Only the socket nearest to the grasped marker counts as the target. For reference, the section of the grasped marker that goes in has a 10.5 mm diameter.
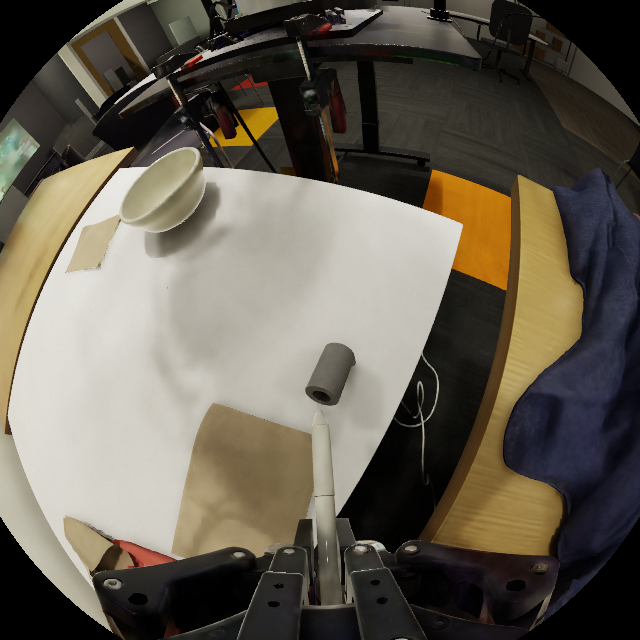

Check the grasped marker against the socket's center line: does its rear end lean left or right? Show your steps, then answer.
Leading end at (319, 410)
50 mm back along its center line: (324, 493)
If it were straight, that would be at (286, 486)
The difference has a component of 37.1 px right
At about 1.9 px/mm, that's 37.1 / 1.9 = 19.5 mm
Its rear end leans asin(19.5 / 50) = 23° that way, so its leading end points left
Answer: right

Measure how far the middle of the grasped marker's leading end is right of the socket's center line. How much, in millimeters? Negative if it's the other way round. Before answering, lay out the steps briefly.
Leading end at (319, 410), socket at (321, 396)
Gap along the axis ≈ 9.7 mm
Pushed straight in, it lands at (324, 397)
Its miss has a component of 3.7 px right
Scale that way ≈ 1.61 px/mm
Offset = 3.7 / 1.61 = 2.3 mm
Answer: 2.3
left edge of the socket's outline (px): (312, 392)
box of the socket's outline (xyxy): [312, 390, 330, 401]
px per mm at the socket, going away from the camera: 0.7
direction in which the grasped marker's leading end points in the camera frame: [-0.05, -0.71, 0.71]
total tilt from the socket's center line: 23°
